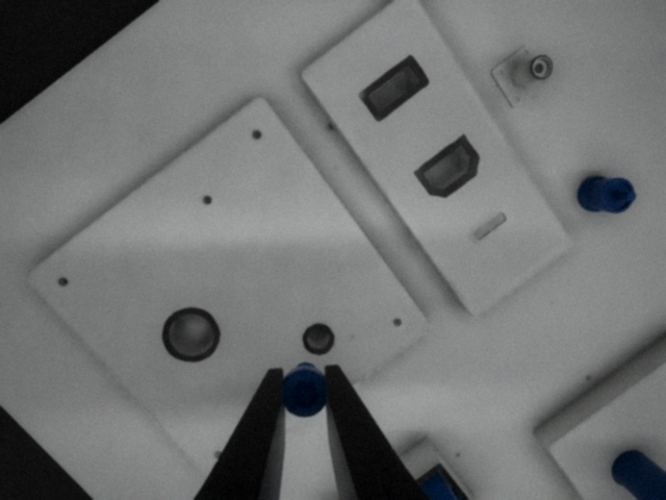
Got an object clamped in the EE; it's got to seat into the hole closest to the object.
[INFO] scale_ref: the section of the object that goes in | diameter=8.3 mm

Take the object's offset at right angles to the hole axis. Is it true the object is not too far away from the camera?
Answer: No

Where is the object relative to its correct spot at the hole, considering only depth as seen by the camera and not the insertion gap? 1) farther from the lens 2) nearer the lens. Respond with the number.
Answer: 1

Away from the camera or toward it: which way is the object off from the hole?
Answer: away

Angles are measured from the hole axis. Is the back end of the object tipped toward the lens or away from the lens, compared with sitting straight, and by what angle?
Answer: Toward the lens, 14°

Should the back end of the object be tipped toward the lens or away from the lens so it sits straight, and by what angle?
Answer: Away from the lens, 14°

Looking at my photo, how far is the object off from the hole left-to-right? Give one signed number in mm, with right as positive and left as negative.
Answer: -6.0 mm
